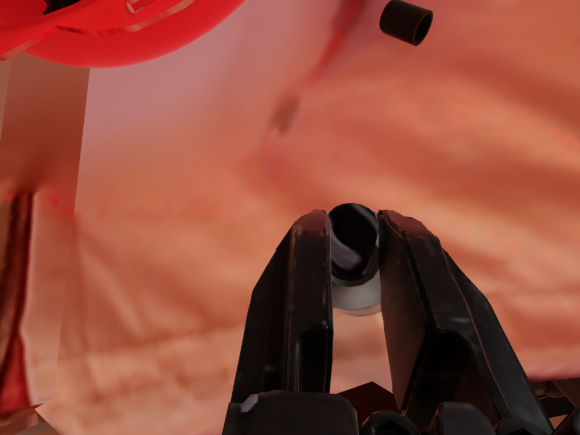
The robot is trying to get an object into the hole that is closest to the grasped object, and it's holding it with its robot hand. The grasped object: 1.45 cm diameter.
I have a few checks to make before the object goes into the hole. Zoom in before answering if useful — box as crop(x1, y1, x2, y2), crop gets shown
crop(280, 180, 420, 320)
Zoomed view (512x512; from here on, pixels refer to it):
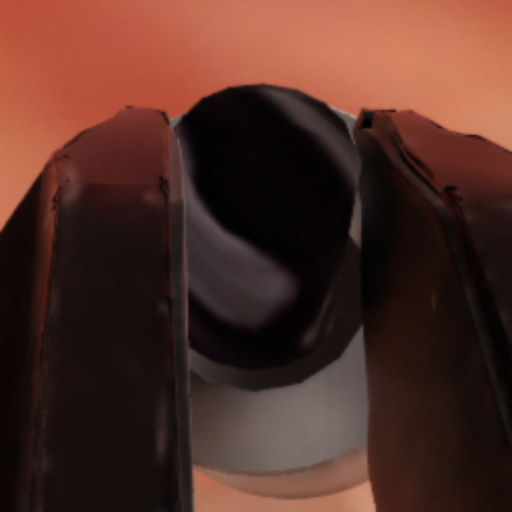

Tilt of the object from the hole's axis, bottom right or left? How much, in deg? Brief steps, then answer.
Bottom at (248, 298)
20 mm back along its center line: (265, 128)
If it were straight, that would be at (210, 236)
The difference has a component of 56.7 px right
At about 13.79 px/mm, that's 56.7 / 13.79 = 4.1 mm
Its upper end leans asin(4.1 / 20) = 12° that way, so its bottom points left
Answer: Left, 12°

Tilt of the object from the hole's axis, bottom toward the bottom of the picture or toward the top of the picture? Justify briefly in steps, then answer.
Bottom at (248, 298)
20 mm back along its center line: (265, 128)
If it were straight, that would be at (210, 236)
The difference has a component of 112.8 px toward the top of the picture
At about 13.11 px/mm, that's 112.8 / 13.11 = 8.6 mm
Its upper end leans asin(8.6 / 20) = 25° that way, so its bottom points toward the bottom of the picture
Answer: Down

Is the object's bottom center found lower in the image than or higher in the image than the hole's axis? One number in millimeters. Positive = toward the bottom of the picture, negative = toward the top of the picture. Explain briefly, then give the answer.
Bottom at (248, 298), hole at (254, 275)
Gap along the axis ≈ 5.5 mm
Pushed straight in, it lands at (256, 312)
Its miss has a component of 37.2 px toward the bottom of the picture
Scale that way ≈ 11.02 px/mm
Offset = 37.2 / 11.02 = 3.4 mm
Answer: 3.4

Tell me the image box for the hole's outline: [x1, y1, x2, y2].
[141, 164, 374, 392]

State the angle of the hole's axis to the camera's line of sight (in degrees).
15°

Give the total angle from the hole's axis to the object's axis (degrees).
28°
